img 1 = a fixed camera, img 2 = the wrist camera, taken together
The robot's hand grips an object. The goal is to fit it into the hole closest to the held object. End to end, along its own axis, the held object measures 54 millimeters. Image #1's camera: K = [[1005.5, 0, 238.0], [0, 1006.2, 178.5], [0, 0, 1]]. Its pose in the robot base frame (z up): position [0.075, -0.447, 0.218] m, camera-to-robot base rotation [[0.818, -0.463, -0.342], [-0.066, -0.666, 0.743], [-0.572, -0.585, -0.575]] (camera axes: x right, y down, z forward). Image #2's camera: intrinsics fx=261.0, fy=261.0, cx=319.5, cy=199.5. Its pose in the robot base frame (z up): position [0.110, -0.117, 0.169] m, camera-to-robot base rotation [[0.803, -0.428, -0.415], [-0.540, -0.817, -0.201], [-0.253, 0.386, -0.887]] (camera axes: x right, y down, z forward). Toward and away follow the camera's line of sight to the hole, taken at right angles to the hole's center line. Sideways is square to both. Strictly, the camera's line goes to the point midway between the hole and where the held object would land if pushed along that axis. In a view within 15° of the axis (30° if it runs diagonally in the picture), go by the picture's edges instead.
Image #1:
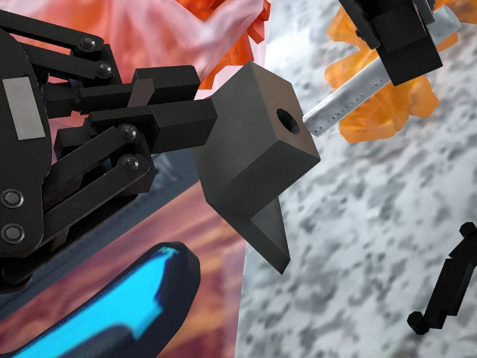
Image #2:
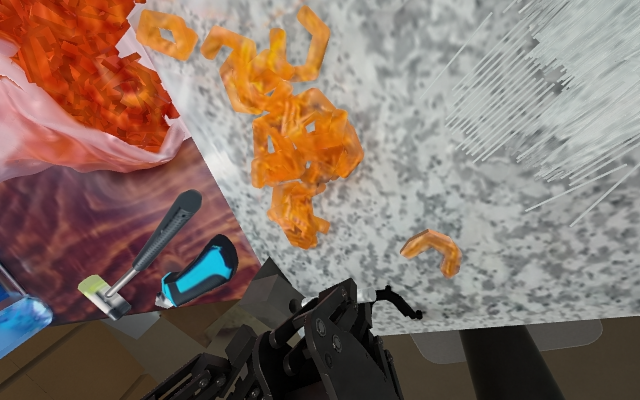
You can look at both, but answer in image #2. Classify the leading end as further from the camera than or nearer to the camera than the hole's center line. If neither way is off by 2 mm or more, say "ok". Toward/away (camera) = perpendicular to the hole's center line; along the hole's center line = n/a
further
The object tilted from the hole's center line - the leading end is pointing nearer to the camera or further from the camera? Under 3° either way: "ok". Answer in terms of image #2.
ok
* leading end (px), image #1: (311, 126)
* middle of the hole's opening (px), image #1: (288, 121)
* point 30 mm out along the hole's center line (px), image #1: (359, 60)
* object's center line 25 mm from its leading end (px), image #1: (373, 77)
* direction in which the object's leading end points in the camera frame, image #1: [-0.70, 0.55, 0.45]
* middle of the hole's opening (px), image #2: (294, 306)
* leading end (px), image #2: (305, 304)
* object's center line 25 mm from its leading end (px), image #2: (333, 300)
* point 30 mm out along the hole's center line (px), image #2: (326, 301)
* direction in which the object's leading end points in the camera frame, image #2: [-0.75, 0.34, 0.57]
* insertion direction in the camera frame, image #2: [-0.73, 0.34, 0.59]
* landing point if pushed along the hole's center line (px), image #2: (300, 305)
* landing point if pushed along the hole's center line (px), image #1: (299, 136)
